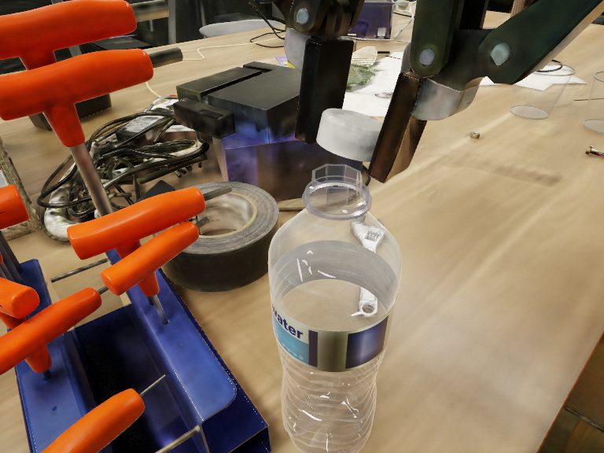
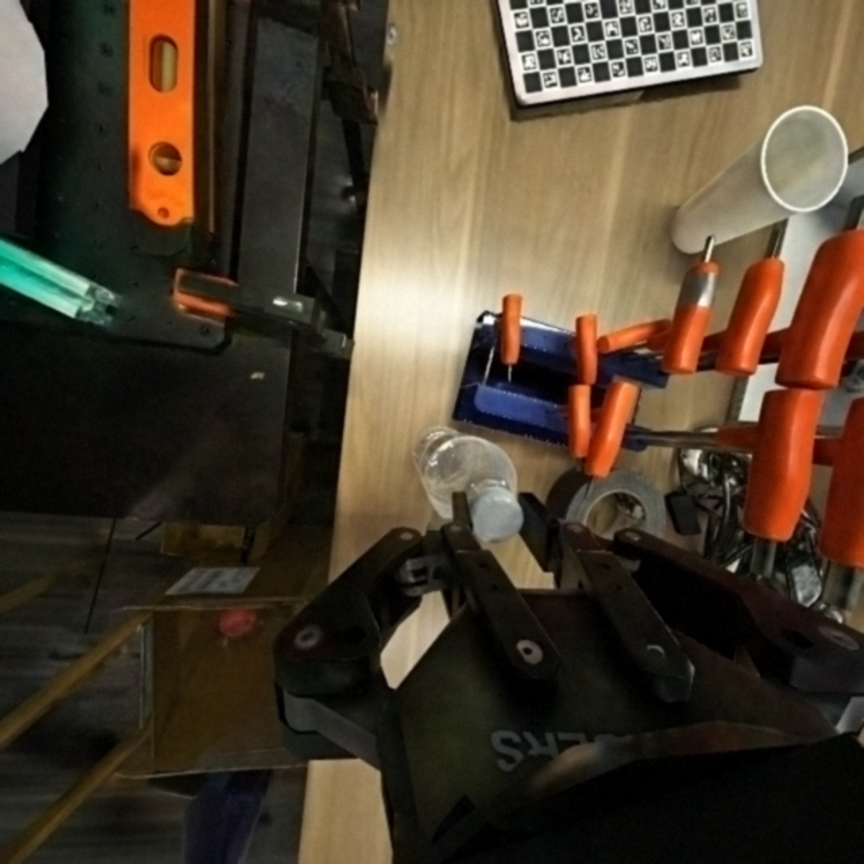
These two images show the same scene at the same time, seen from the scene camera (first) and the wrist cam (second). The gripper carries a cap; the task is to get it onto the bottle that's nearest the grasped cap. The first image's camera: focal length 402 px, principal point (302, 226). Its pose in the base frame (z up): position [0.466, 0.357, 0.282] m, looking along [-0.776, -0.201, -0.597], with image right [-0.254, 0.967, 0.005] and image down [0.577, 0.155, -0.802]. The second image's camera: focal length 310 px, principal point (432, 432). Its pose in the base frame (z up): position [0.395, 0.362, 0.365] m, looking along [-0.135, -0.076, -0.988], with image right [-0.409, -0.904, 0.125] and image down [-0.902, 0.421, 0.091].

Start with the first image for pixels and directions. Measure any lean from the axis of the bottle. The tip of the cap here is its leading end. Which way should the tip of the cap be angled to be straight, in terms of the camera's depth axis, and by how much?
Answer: Away from the camera, 9°
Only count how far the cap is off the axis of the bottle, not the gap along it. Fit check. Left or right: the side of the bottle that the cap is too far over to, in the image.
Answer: Right
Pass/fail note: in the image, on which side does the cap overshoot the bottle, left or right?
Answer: Right
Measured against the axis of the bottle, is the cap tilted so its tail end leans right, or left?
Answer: Right
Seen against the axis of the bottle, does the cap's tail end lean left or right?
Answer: Right
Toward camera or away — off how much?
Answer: 2.5 mm toward the camera.
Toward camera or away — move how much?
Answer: 2.5 mm away from the camera.
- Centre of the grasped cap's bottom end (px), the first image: (349, 147)
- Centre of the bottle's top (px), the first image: (337, 175)
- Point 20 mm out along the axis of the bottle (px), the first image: (339, 129)
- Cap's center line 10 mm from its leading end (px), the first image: (357, 122)
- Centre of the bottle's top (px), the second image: (492, 500)
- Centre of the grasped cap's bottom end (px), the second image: (492, 509)
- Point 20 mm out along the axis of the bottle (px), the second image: (505, 513)
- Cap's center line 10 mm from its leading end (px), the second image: (496, 521)
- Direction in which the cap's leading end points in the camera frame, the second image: [-0.01, -0.33, 0.94]
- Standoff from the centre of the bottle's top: 13.9 mm
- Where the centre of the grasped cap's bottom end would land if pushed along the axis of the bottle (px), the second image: (484, 501)
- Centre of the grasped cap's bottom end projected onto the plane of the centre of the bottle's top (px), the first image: (347, 179)
